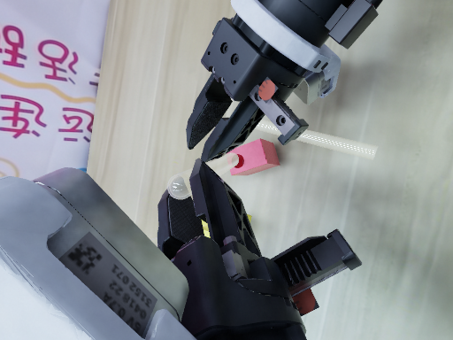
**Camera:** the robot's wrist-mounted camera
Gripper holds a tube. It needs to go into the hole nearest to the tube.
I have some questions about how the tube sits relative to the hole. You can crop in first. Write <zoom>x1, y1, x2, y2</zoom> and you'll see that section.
<zoom>170, 130, 270, 230</zoom>
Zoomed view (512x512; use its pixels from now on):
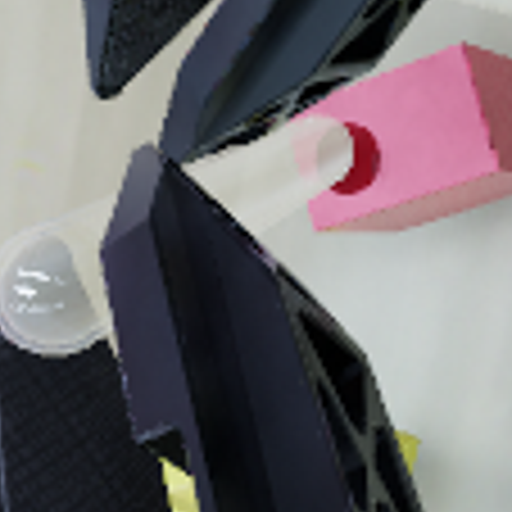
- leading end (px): [318, 151]
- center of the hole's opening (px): [347, 158]
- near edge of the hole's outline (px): [380, 162]
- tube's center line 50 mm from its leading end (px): [263, 179]
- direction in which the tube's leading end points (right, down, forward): [0.21, -0.14, 0.97]
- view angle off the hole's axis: 27°
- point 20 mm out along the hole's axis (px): [304, 153]
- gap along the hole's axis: 18.2 mm
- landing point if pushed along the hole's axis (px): [356, 155]

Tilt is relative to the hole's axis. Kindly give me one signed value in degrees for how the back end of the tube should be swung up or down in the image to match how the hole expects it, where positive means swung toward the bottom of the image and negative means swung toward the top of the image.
-7°

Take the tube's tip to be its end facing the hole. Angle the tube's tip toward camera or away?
toward

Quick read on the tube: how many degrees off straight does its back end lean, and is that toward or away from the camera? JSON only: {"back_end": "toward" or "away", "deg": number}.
{"back_end": "toward", "deg": 18}
